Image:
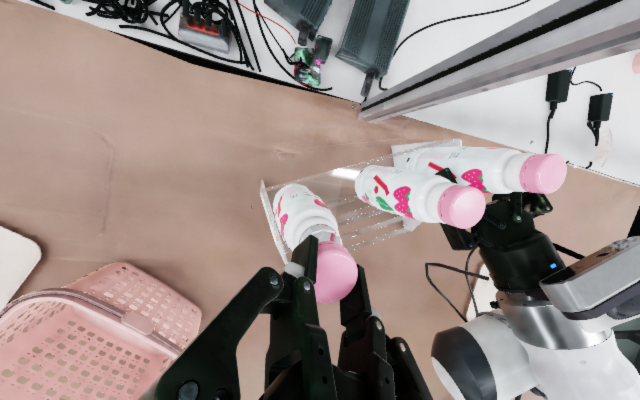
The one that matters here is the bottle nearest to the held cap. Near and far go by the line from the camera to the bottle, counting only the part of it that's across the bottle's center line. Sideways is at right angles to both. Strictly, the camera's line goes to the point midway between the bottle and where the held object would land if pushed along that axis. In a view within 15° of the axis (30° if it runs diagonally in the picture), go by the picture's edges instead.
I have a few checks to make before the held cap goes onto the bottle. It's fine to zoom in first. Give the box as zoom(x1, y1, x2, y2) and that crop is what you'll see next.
zoom(250, 210, 370, 330)
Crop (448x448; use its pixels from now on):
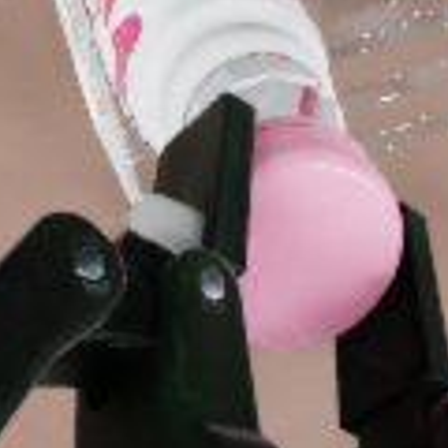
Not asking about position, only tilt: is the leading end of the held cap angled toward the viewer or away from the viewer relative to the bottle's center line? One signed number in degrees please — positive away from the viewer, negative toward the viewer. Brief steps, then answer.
If it were straight, the held cap would be seen about 31° from end-on
It's seen about 33° from end-on
Its back end leans 33 - 31 = 2° away from the viewer, so its leading end points toward the viewer
Final answer: -2
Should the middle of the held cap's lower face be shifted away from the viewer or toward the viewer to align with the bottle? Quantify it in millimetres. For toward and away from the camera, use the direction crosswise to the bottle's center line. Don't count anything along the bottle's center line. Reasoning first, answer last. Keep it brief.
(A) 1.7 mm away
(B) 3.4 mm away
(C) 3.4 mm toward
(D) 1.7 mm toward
Leading end at (279, 211), bottle at (272, 148)
Gap along the axis ≈ 17.8 mm
Pushed straight on, it lands at (258, 173)
Its miss has a component of 14.1 px away from the viewer
Scale that way ≈ 4.2 px/mm
Offset = 14.1 / 4.2 = 3.4 mm
Final answer: C
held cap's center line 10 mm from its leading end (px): (293, 238)
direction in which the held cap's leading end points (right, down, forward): [-0.23, -0.22, 0.95]
